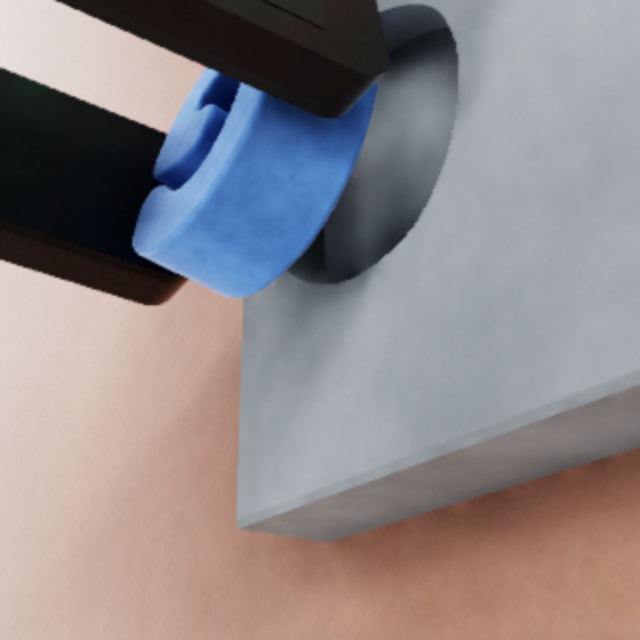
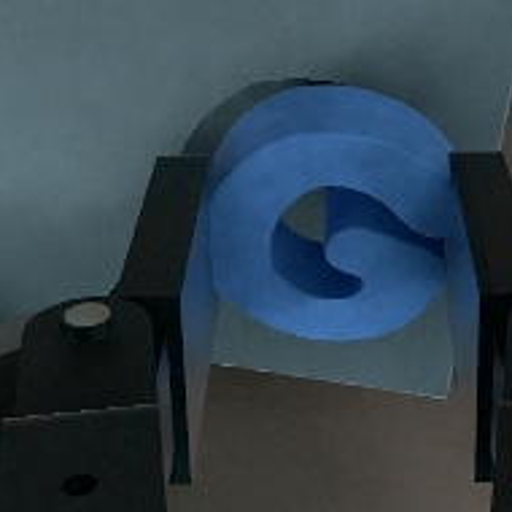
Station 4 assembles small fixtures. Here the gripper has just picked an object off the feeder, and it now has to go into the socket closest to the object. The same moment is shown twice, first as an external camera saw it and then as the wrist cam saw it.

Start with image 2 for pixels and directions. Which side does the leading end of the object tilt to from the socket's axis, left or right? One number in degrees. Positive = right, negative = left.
-1.0
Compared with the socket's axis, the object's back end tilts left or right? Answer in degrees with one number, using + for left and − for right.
-1.0
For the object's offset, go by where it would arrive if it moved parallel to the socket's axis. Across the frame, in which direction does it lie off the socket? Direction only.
right
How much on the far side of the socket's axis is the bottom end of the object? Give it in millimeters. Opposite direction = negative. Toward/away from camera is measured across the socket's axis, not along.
-4.6
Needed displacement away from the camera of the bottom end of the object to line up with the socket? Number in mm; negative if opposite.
4.6
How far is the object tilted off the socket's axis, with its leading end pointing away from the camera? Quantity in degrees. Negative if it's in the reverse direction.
-11.7
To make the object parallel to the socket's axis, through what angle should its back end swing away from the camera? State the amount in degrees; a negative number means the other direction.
-11.7
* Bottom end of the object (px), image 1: x=294, y=173
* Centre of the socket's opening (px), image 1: x=357, y=143
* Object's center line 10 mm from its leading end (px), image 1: x=220, y=133
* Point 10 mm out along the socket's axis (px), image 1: x=287, y=115
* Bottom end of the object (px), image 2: x=330, y=184
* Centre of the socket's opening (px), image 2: x=301, y=195
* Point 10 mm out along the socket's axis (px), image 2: x=299, y=225
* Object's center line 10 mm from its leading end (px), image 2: x=330, y=229
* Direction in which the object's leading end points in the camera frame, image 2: [0.02, -0.47, 0.88]
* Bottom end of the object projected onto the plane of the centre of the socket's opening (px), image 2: x=330, y=164
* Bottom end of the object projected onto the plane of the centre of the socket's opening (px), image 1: x=342, y=191
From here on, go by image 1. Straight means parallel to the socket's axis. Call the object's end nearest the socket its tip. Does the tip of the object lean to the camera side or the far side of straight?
It leans to the camera side, by 9.2°.
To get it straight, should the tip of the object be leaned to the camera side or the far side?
Lean it 9.2° to the far side.
